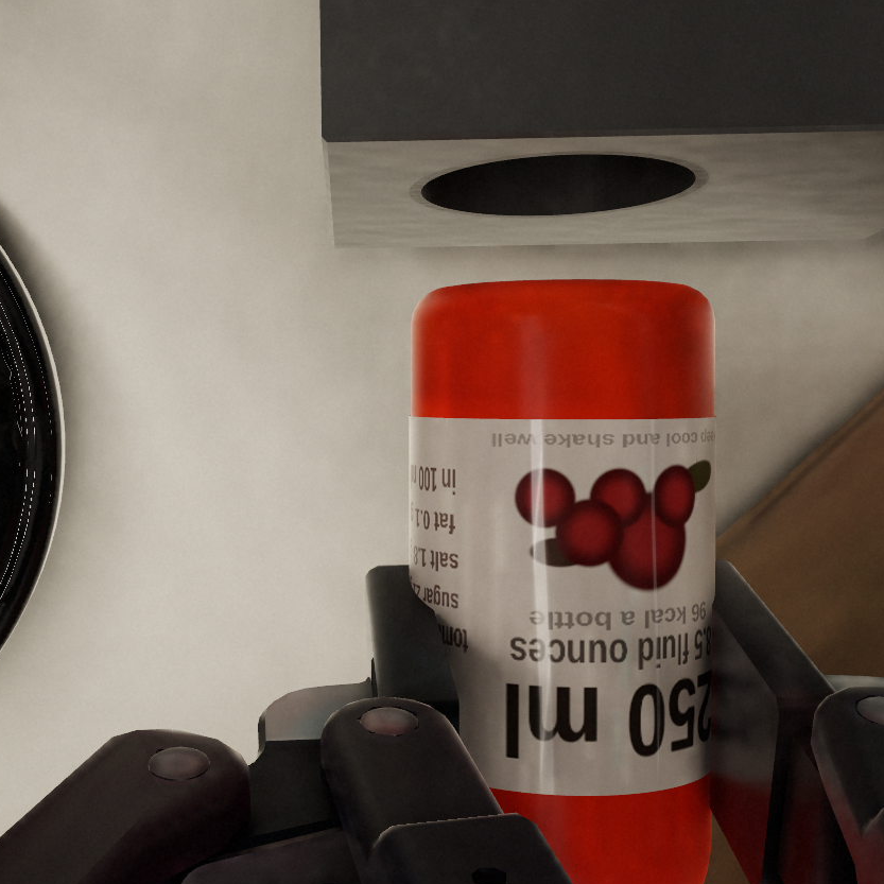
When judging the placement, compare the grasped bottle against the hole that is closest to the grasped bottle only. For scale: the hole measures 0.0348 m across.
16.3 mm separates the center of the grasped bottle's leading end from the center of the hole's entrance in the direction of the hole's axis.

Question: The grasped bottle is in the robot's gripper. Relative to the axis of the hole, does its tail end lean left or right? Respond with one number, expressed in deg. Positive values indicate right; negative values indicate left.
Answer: -2
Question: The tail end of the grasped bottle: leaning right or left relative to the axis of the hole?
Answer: left
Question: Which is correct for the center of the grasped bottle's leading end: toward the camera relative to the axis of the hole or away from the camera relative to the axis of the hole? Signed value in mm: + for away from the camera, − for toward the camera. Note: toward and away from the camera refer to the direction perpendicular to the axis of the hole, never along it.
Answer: -22.3
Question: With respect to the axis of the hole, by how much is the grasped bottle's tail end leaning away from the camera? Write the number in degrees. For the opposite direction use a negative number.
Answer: +5
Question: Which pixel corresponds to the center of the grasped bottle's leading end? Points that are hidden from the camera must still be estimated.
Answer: [560, 287]
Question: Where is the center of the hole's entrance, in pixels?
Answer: [556, 188]
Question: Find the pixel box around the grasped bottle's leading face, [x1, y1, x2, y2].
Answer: [420, 276, 706, 296]
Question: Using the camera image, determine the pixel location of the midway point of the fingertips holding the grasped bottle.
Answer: [543, 636]
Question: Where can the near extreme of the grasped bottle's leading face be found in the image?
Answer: [559, 276]
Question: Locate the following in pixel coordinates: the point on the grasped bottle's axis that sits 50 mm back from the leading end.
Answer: [558, 726]
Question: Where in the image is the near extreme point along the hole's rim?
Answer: [555, 155]
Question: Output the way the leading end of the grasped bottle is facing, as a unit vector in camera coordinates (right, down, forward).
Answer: [0.00, -1.00, -0.03]
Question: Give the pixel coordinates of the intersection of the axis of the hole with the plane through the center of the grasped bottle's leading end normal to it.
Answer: [559, 313]
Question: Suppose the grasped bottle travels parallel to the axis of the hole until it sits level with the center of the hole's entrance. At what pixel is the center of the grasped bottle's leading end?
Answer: [557, 144]
